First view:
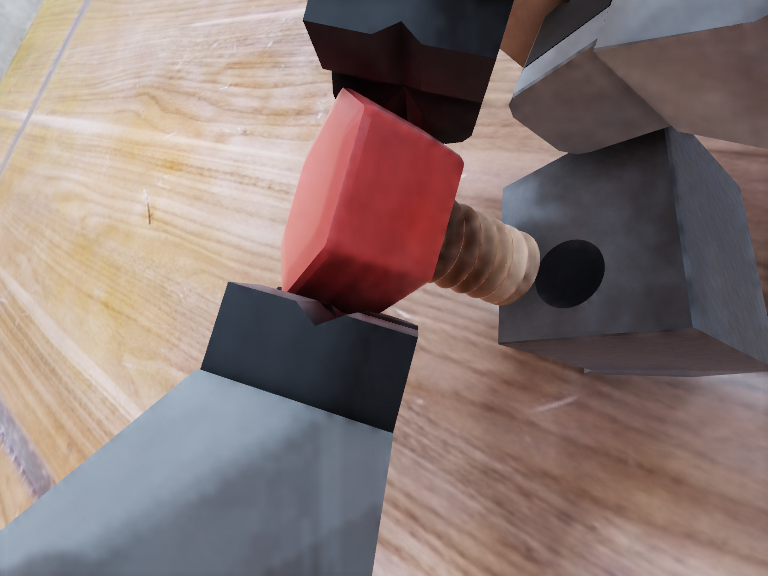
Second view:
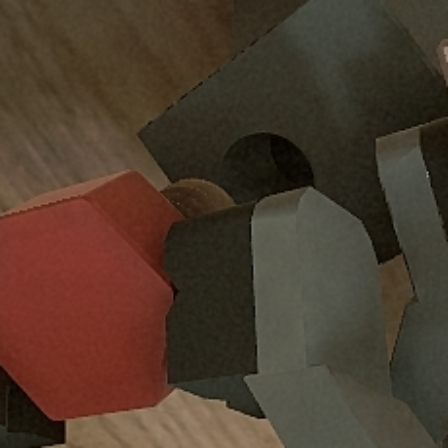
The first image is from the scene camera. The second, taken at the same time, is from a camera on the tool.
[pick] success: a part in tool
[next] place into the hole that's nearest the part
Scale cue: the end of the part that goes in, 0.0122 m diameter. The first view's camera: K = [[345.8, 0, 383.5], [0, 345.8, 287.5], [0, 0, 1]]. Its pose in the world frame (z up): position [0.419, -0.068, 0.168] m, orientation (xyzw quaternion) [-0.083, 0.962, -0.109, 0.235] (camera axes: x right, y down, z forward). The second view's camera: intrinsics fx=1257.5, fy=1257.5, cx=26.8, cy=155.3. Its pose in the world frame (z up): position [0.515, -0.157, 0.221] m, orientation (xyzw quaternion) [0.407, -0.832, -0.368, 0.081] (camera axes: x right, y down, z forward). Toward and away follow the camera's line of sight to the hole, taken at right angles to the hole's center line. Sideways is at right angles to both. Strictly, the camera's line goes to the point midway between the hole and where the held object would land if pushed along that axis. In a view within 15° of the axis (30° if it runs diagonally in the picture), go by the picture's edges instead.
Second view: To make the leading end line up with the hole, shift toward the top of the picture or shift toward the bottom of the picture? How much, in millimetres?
Up, 2.2 mm
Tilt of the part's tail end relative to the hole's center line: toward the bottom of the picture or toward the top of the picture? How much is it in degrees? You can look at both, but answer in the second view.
0°
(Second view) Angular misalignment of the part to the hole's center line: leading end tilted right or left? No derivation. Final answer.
Right
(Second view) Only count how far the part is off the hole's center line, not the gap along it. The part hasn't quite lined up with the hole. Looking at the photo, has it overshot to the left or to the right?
It has overshot to the left.
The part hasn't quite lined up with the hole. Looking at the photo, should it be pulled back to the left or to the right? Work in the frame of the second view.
It should be pulled back to the right.
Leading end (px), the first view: (510, 269)
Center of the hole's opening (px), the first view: (567, 273)
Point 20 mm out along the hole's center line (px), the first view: (490, 236)
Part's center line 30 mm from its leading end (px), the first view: (339, 202)
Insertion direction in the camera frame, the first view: [0.84, 0.27, 0.47]
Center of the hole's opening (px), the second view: (266, 180)
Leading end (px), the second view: (200, 224)
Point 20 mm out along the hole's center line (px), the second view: (209, 222)
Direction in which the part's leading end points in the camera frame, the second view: [0.52, -0.23, 0.82]
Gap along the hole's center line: 14.8 mm
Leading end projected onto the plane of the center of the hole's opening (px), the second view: (242, 193)
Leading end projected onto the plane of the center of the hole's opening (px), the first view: (565, 293)
